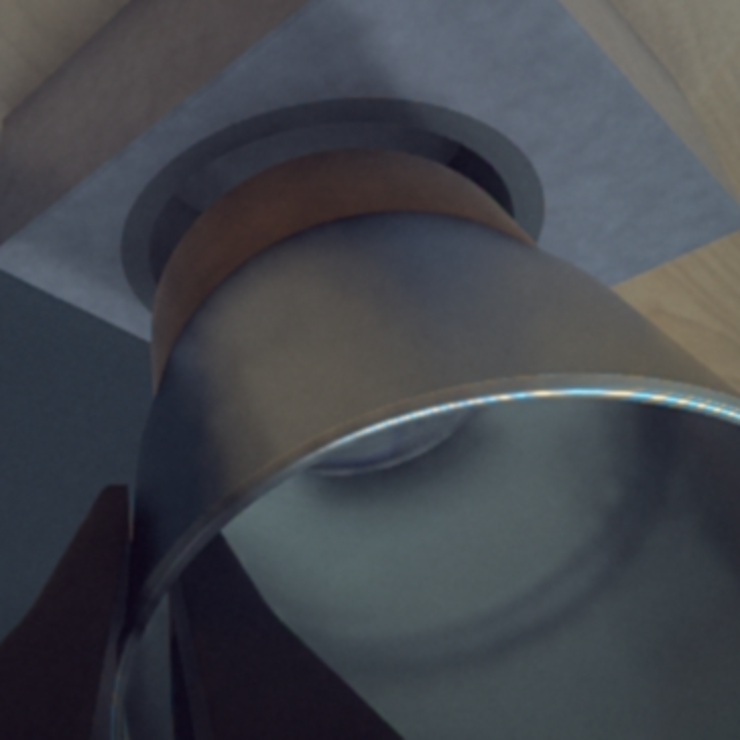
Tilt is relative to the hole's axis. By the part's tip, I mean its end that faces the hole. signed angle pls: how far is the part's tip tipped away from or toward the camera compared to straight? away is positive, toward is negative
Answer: +28°
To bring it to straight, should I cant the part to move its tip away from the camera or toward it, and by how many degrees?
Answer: Tip toward the camera, 28°
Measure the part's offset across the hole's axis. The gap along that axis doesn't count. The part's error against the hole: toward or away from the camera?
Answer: Toward
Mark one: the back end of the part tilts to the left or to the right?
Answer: right
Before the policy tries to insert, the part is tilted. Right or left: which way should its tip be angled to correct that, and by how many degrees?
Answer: Right, 7 degrees
